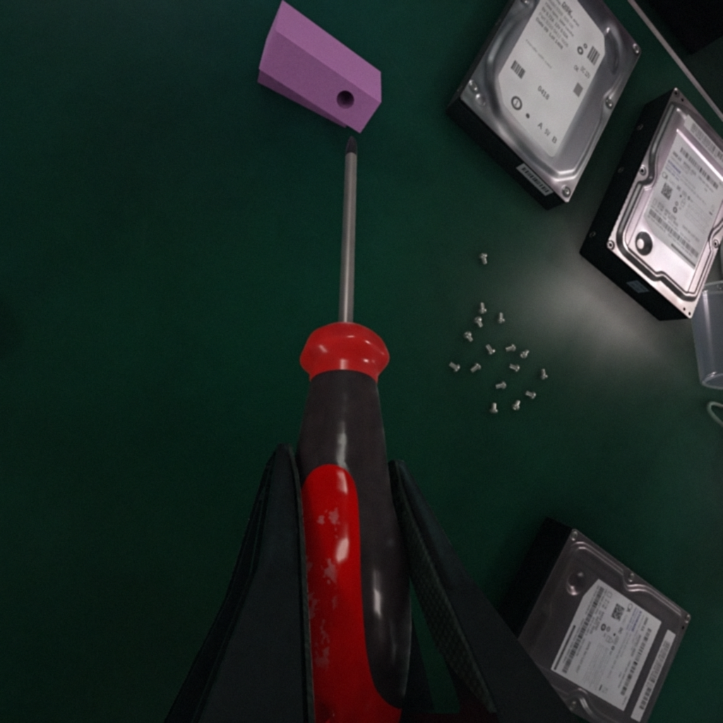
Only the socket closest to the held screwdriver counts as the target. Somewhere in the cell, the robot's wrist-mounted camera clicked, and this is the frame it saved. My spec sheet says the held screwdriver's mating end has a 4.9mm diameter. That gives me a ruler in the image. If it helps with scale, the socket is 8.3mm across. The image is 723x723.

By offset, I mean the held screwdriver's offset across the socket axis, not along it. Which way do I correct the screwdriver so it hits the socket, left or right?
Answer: left
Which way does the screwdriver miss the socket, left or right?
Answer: right
